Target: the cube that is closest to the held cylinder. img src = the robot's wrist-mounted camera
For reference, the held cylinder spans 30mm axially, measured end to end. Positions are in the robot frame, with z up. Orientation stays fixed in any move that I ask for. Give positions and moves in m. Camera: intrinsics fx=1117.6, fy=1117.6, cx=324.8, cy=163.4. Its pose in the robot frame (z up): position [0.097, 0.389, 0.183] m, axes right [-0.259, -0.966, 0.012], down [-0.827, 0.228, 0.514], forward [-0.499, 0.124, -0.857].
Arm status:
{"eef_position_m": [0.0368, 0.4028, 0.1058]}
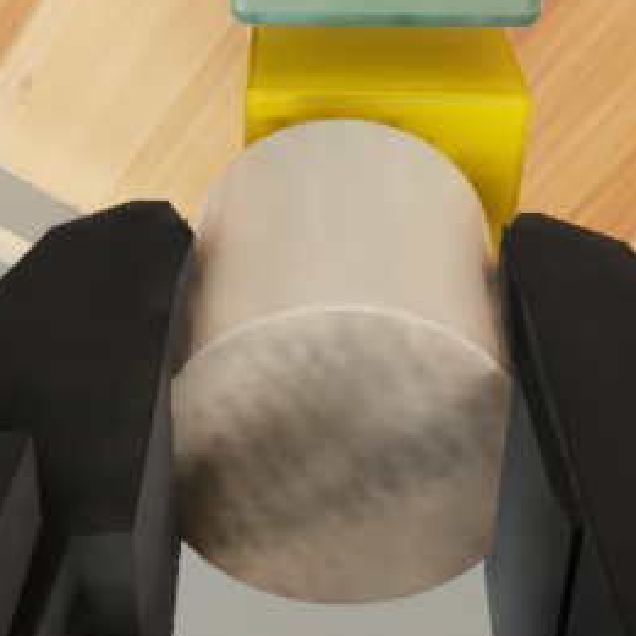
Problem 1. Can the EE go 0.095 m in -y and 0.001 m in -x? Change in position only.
[-0.0010, -0.0950, 0.0000]

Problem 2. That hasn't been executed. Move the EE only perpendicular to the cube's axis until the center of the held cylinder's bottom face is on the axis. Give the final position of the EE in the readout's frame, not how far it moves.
[0.0357, 0.3988, 0.1058]
